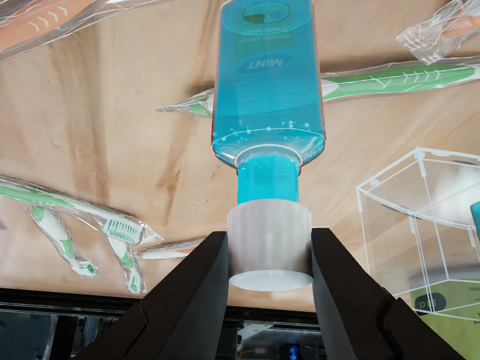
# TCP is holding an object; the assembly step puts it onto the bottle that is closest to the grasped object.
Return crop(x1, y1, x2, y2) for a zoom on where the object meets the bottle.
crop(190, 170, 330, 310)
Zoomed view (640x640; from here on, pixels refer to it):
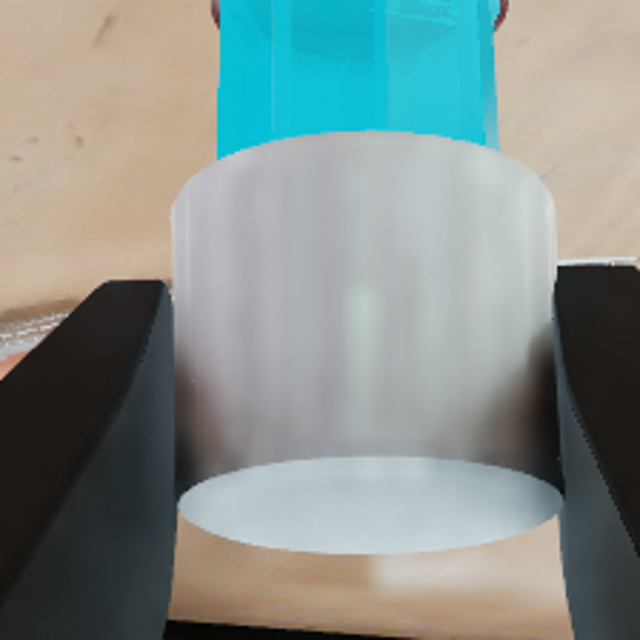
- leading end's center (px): [360, 210]
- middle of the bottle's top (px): [359, 191]
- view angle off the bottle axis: 65.4 degrees
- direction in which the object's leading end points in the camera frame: [0.01, -0.88, 0.47]
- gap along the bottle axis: 2.4 mm
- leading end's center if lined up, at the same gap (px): [359, 226]
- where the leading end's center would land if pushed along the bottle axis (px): [360, 174]
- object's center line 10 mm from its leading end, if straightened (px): [363, 368]
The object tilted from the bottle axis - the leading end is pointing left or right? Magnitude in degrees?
0.8 degrees left
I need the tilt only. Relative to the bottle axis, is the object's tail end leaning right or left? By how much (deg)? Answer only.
0.8 degrees right
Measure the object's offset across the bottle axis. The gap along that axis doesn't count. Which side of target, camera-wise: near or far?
Near.
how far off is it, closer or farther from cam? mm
closer, 2.5 mm
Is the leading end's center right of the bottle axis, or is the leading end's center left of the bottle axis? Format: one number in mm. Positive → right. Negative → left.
0.1
